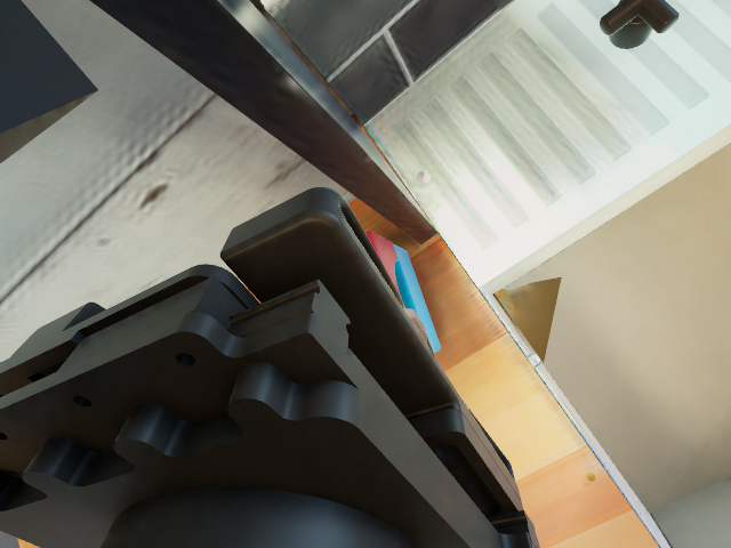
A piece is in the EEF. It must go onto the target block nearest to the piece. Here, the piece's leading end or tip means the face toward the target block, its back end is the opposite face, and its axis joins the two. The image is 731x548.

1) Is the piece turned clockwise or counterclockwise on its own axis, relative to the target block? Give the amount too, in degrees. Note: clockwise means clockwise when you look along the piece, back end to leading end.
Counterclockwise, 1°

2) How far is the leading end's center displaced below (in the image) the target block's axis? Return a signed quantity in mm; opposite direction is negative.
+2.2

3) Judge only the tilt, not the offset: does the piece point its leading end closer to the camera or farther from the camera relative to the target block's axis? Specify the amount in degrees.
Closer, 1°

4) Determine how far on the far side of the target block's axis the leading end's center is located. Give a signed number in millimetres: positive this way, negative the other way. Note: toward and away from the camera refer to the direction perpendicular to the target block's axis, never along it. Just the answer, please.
-2.2

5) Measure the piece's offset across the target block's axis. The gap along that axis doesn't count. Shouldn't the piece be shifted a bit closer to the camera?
No
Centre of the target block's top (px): [382, 307]
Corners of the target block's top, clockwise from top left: [338, 263], [391, 241], [430, 355], [372, 373]
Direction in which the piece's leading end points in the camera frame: [0.38, 0.10, 0.92]
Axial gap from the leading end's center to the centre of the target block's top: 2.2 mm
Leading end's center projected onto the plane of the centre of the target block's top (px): [386, 311]
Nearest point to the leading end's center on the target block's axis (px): [380, 306]
